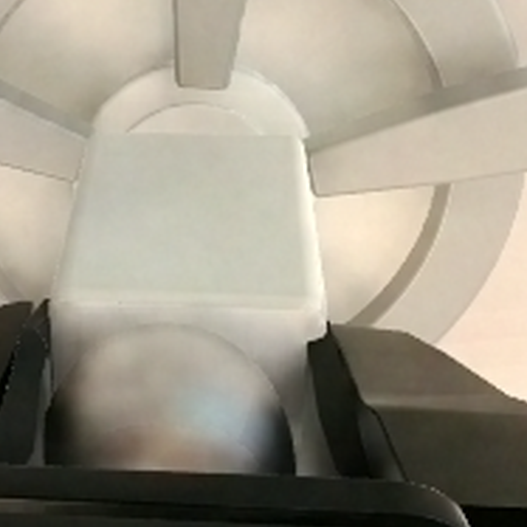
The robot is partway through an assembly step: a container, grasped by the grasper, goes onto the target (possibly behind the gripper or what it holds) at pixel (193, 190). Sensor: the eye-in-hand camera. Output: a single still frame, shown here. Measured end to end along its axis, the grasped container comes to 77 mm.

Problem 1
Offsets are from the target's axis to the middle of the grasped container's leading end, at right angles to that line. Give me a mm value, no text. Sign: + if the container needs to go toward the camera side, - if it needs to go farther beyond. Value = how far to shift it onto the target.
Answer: -5
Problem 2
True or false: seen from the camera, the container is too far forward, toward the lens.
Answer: True
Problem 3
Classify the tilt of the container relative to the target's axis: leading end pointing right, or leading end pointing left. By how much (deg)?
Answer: 0°
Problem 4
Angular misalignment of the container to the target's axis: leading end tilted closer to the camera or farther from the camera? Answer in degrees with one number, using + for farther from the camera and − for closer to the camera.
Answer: 2
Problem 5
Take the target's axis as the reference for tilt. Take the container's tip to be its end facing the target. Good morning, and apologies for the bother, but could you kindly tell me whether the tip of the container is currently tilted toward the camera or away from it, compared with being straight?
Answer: Away
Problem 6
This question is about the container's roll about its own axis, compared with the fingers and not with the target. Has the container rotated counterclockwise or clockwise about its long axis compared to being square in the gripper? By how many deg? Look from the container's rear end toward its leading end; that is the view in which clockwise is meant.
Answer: 2° clockwise
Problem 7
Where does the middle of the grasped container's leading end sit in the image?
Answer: (190, 233)
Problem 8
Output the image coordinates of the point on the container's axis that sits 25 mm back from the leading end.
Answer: (187, 297)
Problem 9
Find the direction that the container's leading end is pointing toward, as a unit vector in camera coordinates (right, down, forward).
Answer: [0.14, -0.40, 0.91]
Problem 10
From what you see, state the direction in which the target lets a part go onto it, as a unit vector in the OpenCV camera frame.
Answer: [0.13, -0.43, 0.89]
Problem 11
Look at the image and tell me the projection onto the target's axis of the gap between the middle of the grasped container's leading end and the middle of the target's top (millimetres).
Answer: 34
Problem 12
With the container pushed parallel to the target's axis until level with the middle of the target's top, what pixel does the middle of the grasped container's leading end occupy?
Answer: (192, 168)
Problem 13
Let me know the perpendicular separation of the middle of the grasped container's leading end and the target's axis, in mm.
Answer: 5
